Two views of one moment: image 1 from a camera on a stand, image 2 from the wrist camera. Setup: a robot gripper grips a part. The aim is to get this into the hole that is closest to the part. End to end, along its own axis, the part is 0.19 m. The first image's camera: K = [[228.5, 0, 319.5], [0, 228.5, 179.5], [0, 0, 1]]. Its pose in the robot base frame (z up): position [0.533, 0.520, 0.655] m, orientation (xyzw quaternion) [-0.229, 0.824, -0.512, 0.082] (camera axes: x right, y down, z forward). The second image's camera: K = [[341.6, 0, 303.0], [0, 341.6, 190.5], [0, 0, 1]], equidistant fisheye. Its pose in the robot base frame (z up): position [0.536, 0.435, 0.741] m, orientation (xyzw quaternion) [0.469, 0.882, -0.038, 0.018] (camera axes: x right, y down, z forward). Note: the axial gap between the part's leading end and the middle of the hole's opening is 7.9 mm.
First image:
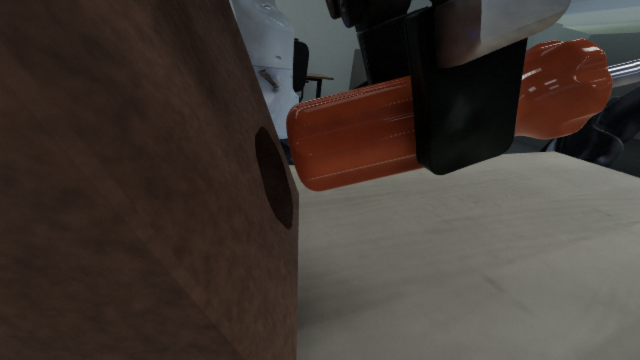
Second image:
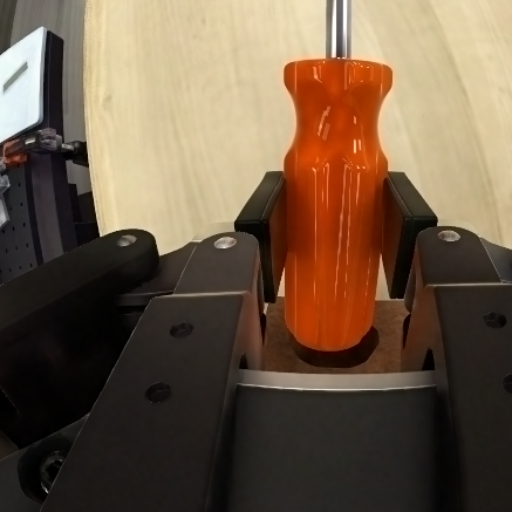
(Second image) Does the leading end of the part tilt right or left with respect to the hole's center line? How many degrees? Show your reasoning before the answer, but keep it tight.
Leading end at (328, 330)
50 mm back along its center line: (335, 190)
If it were straight, that would be at (336, 192)
The difference has a component of 1.5 px left
At about 3.53 px/mm, that's 1.5 / 3.53 = 0.4 mm
Its rear end leans asin(0.4 / 50) = 0° that way
Answer: 0 degrees

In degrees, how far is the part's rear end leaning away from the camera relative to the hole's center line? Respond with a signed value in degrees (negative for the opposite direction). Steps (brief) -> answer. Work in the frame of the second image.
If it were straight, the part would be seen about 49° from end-on
It's seen about 51° from end-on
Its rear end leans 51 - 49 = 2° away from the camera, so its leading end points toward the camera
Answer: 2

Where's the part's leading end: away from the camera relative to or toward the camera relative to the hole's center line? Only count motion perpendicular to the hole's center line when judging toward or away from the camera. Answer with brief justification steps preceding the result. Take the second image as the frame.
The second image: leading end at (328, 330), hole at (333, 335)
The first image: leading end at (294, 152), hole at (277, 177)
Let g be the gap along the axis, d the offset away from the second image's camera, and s the offset to the right in the second image
s ≈ -2.0 mm
In the second image it looks 1.6 mm out along the axis: 0.75 g + 0.66 d + 0.01 s = 1.6
In the first image it looks -6.7 mm across the axis (down is positive): 0.92 d + 0.38 s = -6.7
Solving: g = 7.8 mm, d = -6.5 mm
Answer: Toward
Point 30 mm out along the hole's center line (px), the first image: (365, 154)
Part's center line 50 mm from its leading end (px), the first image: (446, 115)
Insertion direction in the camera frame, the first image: [-0.96, 0.26, 0.06]
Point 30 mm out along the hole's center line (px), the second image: (338, 267)
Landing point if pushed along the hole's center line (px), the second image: (326, 346)
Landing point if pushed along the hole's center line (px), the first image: (271, 158)
